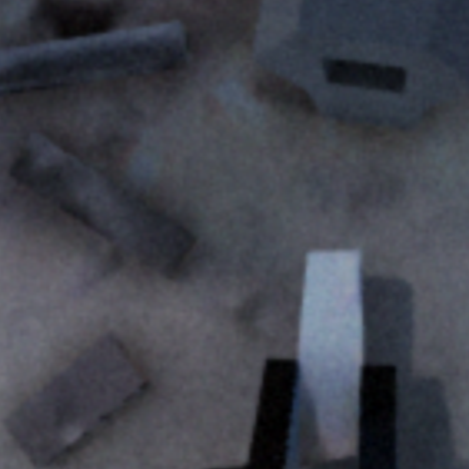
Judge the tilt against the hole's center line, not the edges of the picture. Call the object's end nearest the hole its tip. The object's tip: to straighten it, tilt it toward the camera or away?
Away, by 6°.
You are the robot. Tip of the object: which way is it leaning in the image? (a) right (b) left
b
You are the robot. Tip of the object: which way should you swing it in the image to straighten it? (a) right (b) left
a
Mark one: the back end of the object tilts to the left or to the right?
right
